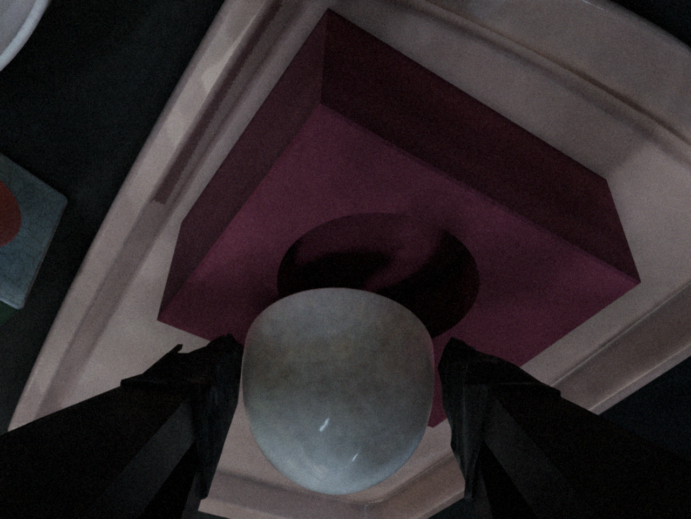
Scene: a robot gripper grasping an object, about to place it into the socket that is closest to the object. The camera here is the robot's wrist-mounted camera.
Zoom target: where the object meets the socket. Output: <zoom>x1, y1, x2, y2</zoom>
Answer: <zoom>210, 90, 620, 500</zoom>
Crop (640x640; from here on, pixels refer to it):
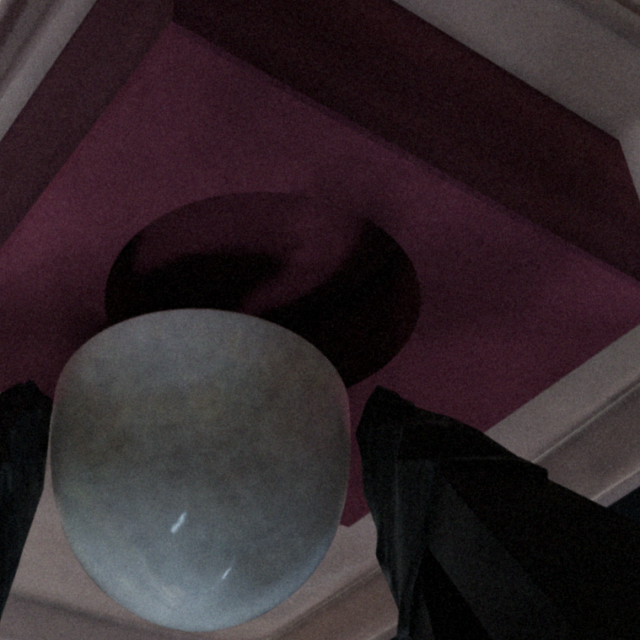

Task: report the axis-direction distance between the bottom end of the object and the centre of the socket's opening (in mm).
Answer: 7.7 mm

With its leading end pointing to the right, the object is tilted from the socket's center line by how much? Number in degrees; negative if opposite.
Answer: -0.1

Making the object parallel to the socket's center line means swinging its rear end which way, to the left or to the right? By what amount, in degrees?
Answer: left, 0.1°

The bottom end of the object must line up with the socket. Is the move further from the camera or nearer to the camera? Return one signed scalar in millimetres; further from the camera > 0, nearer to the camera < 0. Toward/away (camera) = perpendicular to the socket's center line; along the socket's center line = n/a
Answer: -10.3

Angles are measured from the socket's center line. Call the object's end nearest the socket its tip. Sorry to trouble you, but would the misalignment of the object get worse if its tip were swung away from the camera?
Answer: Yes

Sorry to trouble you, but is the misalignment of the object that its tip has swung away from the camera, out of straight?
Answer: Yes

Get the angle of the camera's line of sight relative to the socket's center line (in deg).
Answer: 48.3°

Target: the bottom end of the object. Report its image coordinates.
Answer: [200, 404]

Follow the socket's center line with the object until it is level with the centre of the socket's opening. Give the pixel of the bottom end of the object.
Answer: [202, 358]

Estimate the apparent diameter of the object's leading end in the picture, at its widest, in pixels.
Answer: 292 px

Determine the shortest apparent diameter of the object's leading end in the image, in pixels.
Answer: 188 px

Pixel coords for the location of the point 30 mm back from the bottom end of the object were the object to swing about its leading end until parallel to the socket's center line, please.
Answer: [192, 616]

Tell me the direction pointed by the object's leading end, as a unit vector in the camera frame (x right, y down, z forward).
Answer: [0.02, -0.69, 0.72]

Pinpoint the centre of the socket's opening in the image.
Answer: [260, 308]
